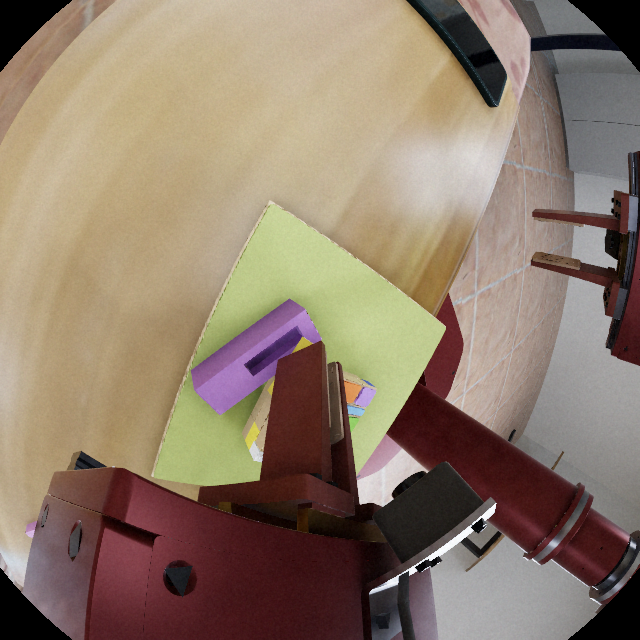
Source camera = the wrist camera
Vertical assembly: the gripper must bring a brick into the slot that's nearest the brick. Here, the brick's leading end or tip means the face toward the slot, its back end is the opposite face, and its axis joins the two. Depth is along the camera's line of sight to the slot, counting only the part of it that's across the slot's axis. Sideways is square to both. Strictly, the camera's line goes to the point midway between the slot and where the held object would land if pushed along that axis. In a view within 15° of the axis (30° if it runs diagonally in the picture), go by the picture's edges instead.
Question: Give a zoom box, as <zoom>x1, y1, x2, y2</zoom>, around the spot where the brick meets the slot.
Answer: <zoom>210, 320, 330, 440</zoom>
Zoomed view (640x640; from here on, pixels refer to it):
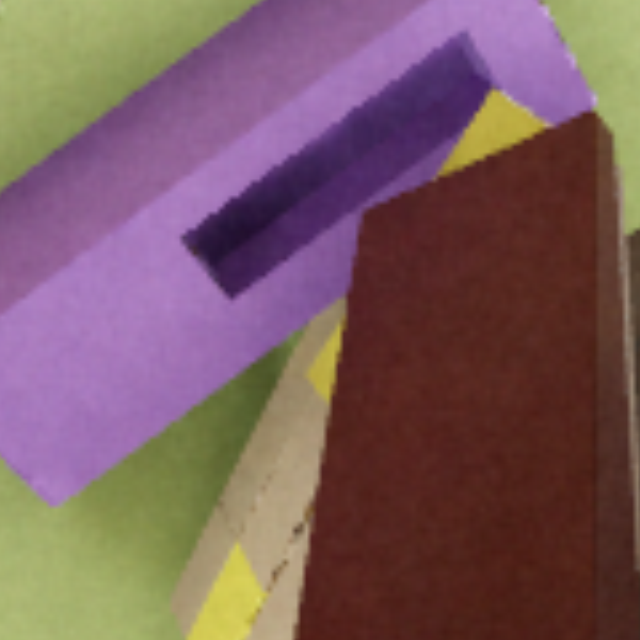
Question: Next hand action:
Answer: Swing the brick's back end 3 degrees left, pivoting on its leading end. Twist it 22 degrees clockwise, as seen from its back end. Shift the brick 0.9 mm left and 8.5 mm to the near side. Then slide it straight in.
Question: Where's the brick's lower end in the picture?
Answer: (429, 250)
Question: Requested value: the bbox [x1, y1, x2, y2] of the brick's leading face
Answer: [306, 88, 551, 402]
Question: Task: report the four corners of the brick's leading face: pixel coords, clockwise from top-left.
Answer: (493, 88), (551, 125), (369, 402), (306, 375)
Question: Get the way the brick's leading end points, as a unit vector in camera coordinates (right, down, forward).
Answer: [-0.51, -0.28, 0.81]
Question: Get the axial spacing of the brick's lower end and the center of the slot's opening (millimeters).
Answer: 6.9 mm
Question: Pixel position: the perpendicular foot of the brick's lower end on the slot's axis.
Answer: (371, 197)
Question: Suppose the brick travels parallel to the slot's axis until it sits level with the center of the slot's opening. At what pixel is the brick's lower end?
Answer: (401, 218)
